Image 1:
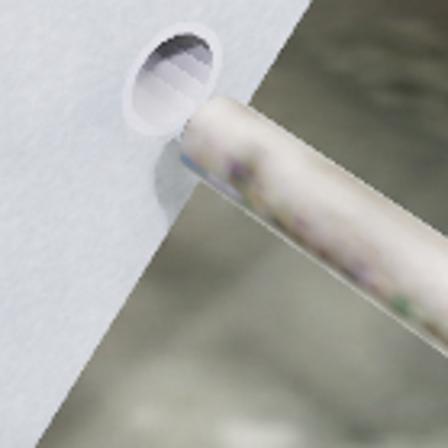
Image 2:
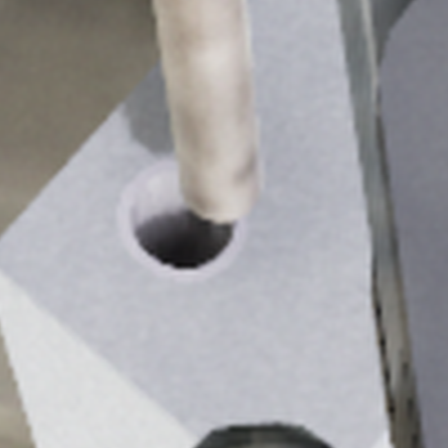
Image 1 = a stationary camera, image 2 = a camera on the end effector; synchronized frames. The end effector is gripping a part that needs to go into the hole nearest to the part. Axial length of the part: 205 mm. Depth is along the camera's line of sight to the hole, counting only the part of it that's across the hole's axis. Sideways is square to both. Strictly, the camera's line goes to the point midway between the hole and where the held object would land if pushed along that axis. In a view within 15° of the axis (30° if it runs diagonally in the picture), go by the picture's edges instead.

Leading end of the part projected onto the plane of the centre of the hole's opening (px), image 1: [138, 84]
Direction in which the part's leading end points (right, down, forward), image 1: [-0.68, -0.44, 0.59]
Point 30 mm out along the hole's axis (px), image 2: [155, 51]
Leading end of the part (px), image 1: [205, 129]
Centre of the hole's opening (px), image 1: [172, 79]
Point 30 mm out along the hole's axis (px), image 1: [428, 250]
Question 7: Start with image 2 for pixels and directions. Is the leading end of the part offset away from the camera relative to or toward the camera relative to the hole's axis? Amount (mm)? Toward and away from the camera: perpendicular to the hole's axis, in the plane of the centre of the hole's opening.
Toward, 1.6 mm
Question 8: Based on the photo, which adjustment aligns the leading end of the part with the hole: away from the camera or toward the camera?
Away
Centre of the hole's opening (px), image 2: [182, 218]
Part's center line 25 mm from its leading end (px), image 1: [430, 283]
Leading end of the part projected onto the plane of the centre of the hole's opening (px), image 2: [227, 230]
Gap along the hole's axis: 8.5 mm
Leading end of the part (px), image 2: [222, 186]
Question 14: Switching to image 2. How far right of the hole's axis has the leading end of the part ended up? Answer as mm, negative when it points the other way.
3.9
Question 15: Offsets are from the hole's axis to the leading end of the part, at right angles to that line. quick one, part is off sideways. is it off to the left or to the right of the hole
to the right
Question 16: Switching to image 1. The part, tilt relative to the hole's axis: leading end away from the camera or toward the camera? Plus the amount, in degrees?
Toward, 0.6°
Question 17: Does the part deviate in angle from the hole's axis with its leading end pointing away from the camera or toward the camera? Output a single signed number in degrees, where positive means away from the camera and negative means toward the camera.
-0.6
